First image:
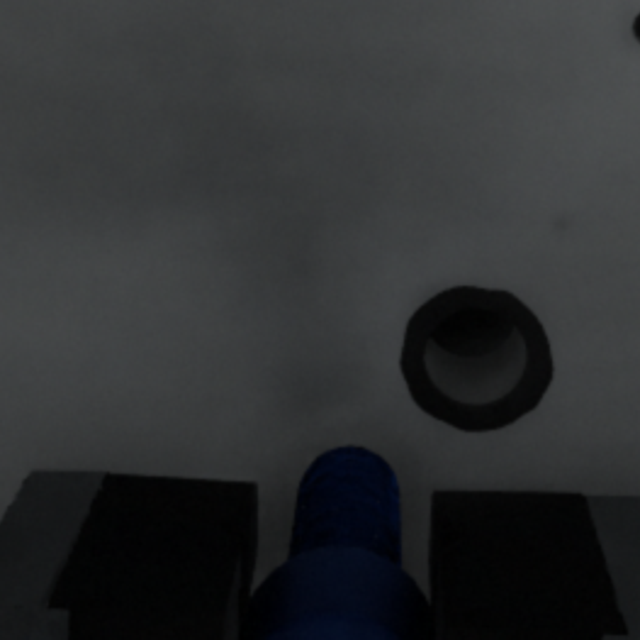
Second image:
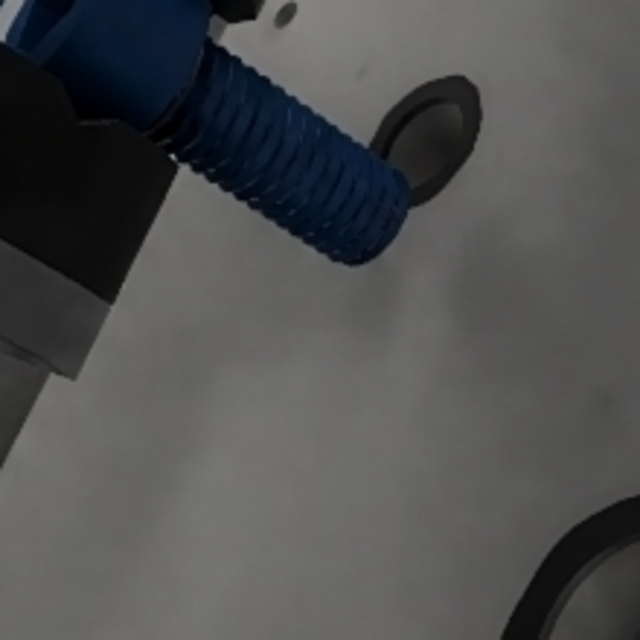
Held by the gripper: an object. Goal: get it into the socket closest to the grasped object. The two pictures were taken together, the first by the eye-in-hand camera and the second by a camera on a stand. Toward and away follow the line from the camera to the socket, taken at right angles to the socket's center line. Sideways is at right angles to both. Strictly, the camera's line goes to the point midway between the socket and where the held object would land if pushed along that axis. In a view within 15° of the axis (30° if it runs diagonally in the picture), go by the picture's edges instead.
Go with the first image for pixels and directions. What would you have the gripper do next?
Tilt the object's tail end 5 degrees further from the camera, pivoting on its leading end. Shift the object 10.7 mm to the right and 7.4 mm nearer to the camera. Then guide it straight in.
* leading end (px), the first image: (349, 494)
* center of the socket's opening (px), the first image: (476, 359)
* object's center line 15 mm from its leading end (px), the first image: (341, 599)
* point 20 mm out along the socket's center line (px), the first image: (493, 489)
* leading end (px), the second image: (371, 219)
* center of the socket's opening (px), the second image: (420, 143)
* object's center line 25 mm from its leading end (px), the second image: (93, 33)
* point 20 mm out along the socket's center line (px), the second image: (248, 10)
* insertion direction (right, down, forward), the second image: [0.69, 0.48, 0.54]
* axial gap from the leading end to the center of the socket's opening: 7.6 mm
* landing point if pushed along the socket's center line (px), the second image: (436, 265)
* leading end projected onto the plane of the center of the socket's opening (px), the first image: (352, 445)
